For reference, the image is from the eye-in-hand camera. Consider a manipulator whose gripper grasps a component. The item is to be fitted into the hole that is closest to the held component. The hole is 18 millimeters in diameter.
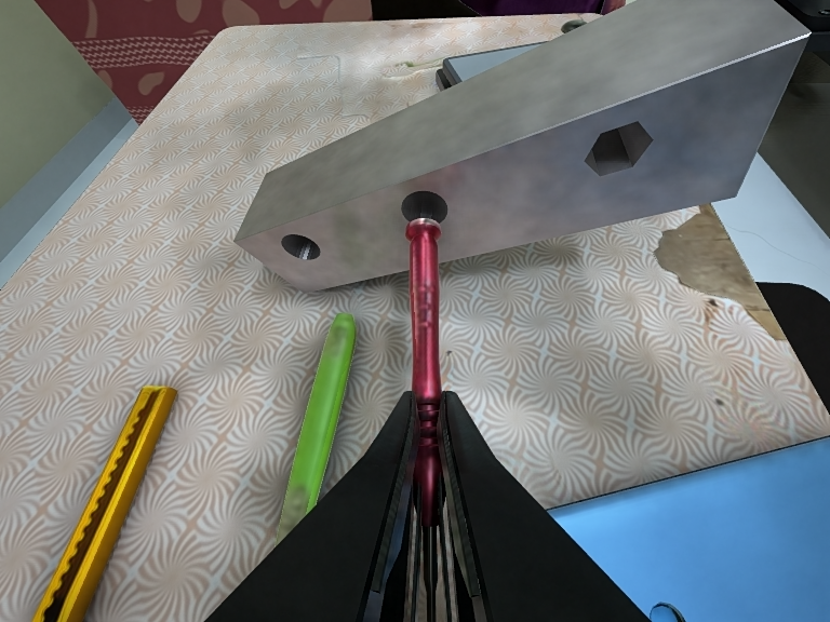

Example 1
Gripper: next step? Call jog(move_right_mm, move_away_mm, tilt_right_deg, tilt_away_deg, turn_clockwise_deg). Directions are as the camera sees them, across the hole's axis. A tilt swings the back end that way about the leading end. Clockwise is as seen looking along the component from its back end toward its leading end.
jog(-0.2, -2.0, -6, -6, 0)

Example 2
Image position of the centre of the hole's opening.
x=424, y=210

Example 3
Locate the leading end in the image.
x=423, y=227

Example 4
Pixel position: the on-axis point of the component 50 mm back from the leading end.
x=425, y=354

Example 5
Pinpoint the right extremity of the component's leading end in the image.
x=440, y=228

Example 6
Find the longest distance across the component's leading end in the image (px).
35 px

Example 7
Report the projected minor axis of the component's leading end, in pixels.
23 px

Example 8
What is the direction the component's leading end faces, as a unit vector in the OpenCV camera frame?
[-0.01, -0.92, 0.40]

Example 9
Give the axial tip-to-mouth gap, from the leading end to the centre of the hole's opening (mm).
7.3 mm

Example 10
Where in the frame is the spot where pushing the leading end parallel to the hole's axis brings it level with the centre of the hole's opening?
x=424, y=214
